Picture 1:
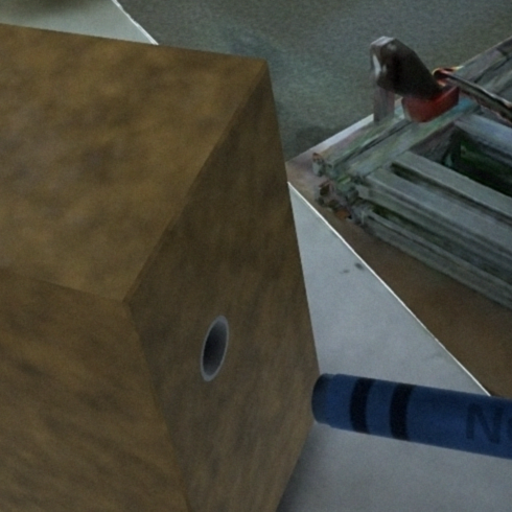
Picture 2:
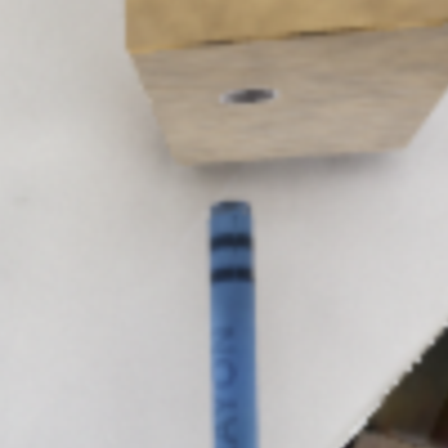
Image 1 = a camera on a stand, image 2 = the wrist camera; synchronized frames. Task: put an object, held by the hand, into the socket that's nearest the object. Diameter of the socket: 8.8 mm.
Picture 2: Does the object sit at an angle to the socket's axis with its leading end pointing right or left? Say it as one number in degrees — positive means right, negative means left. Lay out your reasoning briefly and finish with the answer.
Leading end at (230, 205)
30 mm back along its center line: (234, 373)
If it were straight, that would be at (231, 376)
The difference has a component of 2.4 px right
At about 5.77 px/mm, that's 2.4 / 5.77 = 0.4 mm
Its tail end leans asin(0.4 / 30) = 1° that way, so its leading end points left
So: -1
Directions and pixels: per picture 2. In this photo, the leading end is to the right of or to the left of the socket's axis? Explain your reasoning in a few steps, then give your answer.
Leading end at (230, 205), socket at (249, 96)
Gap along the axis ≈ 18.5 mm
Pushed straight in, it lands at (228, 98)
Its miss has a component of 20.3 px left
Scale that way ≈ 5.86 px/mm
Offset = 20.3 / 5.86 = 3.5 mm
So: left
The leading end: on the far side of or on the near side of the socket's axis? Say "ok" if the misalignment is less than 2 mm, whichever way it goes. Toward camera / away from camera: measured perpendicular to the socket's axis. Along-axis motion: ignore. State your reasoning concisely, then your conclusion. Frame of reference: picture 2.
Picture 2: leading end at (230, 205), socket at (249, 96)
Picture 1: leading end at (320, 398), socket at (214, 348)
Let g be the gap along the axis, d the offset away from picture 2's camera, and s the offset to the right in picture 2
s ≈ -3.5 mm
In picture 2 it looks 18.0 mm out along the axis: 0.97 g + 0.24 d = 18.0
In picture 1 it looks 2.9 mm across the axis (down is positive): 0.57 d - 0.82 s = 2.9
Solving: g = 18.5 mm, d = 0.1 mm
So: ok
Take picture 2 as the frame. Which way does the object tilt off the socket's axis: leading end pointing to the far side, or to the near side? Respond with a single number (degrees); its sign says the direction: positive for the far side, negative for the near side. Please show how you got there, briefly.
If it were straight, the object would be seen about 82° from end-on
It's seen about 72° from end-on
Its tail end leans 82 - 72 = 10° to the near side, so its leading end points to the far side
So: +10
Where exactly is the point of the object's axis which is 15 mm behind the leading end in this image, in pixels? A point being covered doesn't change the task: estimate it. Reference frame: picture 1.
(420, 414)
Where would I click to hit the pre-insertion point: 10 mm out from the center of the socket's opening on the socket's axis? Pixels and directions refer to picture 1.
(274, 364)
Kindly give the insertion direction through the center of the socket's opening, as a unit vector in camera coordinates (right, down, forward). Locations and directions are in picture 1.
[-0.84, -0.15, 0.52]
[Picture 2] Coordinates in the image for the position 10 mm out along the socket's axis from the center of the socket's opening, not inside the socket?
(249, 155)
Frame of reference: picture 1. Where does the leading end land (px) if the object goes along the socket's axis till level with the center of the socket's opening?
(206, 365)
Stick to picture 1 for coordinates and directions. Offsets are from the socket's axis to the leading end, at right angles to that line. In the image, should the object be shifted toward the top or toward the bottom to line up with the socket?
Toward the top
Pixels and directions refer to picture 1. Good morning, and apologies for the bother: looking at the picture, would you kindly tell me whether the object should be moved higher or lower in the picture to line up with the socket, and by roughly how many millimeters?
Higher, by 2.9 mm
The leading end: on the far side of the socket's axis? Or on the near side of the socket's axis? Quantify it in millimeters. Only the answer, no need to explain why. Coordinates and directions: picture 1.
1.9 mm to the near side
